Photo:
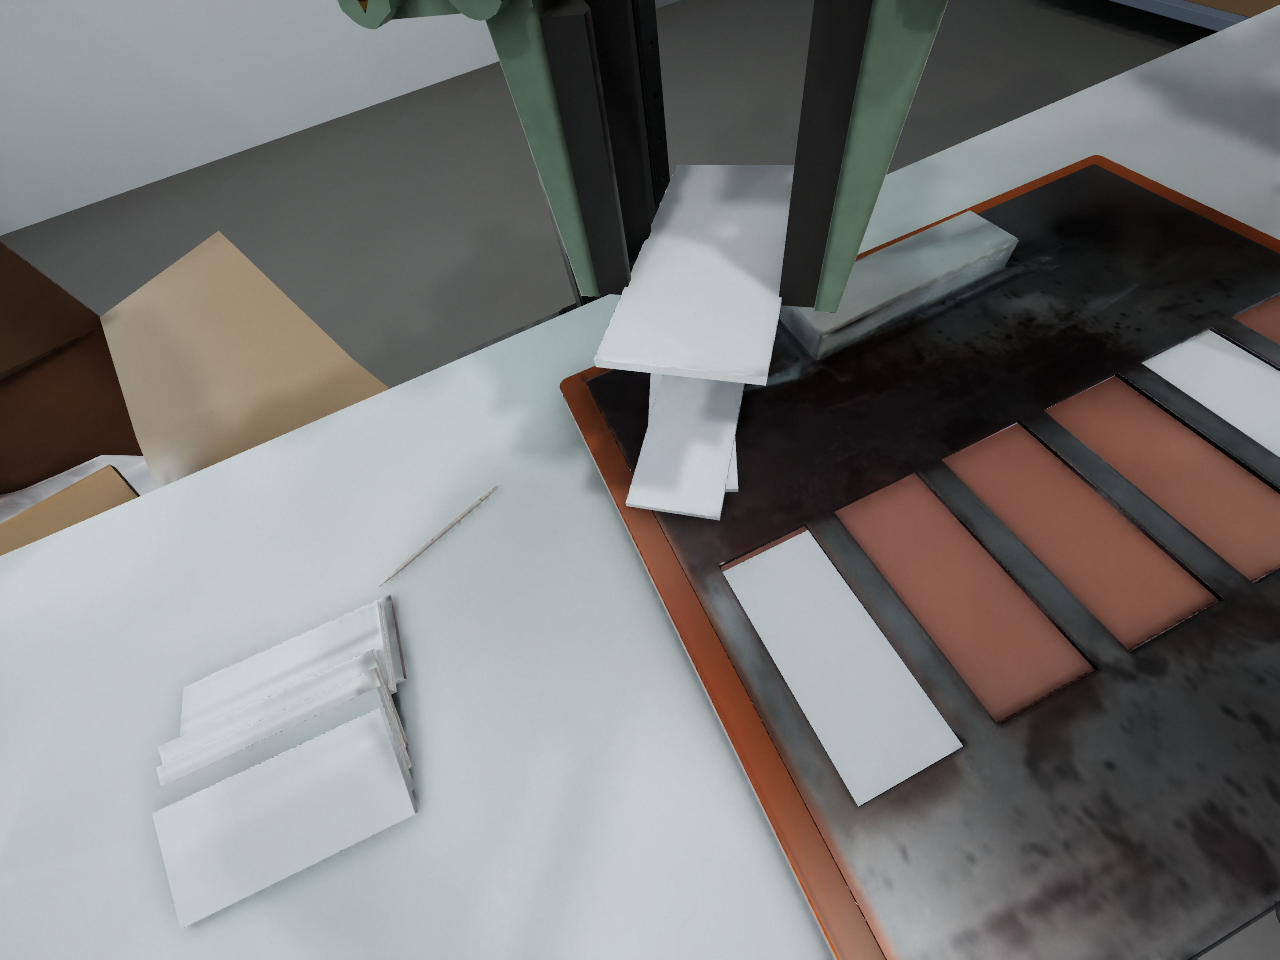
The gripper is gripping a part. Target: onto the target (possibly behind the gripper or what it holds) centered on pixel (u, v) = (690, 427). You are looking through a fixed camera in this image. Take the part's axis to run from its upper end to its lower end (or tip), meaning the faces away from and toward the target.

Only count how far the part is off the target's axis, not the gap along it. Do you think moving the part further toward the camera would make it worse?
Yes

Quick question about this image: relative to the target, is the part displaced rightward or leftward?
It's displaced rightward.

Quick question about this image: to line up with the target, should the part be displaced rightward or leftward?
It should be displaced leftward.
